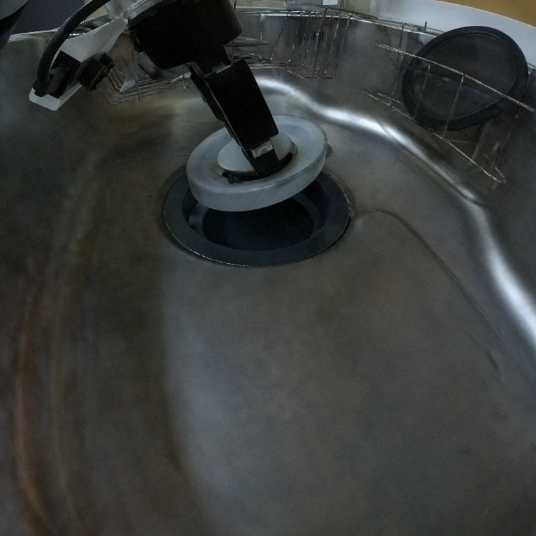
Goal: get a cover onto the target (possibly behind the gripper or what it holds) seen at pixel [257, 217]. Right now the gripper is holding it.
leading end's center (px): (254, 161)
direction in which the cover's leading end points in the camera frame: [0.21, 0.54, 0.81]
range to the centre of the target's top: 29.3 cm
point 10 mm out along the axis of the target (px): (257, 210)
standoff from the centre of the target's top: 51.6 mm
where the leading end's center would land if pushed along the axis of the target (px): (254, 201)
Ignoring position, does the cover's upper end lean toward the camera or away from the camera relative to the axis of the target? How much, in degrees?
toward, 6°
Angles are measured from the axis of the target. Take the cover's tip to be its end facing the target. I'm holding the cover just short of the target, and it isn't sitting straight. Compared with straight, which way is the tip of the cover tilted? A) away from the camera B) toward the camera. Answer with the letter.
A
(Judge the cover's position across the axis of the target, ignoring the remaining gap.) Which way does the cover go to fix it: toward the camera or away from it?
Toward the camera, 28.9 mm.
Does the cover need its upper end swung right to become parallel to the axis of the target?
yes
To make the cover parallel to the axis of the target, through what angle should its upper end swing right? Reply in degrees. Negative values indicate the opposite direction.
14
